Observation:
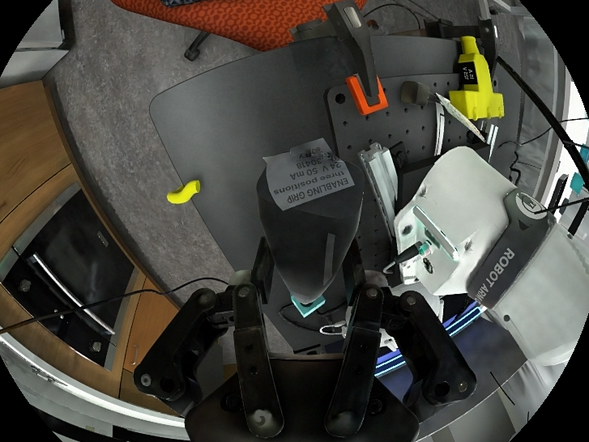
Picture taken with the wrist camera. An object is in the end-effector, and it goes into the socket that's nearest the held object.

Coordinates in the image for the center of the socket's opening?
(306, 300)

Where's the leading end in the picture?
(305, 300)

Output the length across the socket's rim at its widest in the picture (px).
14 px

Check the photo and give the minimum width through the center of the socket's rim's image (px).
13 px

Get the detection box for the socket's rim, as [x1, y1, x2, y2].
[299, 294, 313, 307]

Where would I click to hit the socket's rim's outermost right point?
(313, 300)

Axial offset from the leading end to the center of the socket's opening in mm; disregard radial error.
Hard to tell from nearly end-on: roughly 0 to 13 mm. A look from the side would help.

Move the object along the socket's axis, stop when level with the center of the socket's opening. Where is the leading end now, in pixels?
(305, 302)

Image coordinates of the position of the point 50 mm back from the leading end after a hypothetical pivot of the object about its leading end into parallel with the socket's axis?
(305, 291)

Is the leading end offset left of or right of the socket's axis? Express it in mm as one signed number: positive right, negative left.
-1.8

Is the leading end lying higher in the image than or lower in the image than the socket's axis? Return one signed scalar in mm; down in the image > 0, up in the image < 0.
2.3

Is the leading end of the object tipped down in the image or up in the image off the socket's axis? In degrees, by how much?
down, 1°

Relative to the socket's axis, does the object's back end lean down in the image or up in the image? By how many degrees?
up, 1°

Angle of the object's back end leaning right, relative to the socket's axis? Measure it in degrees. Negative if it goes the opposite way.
1
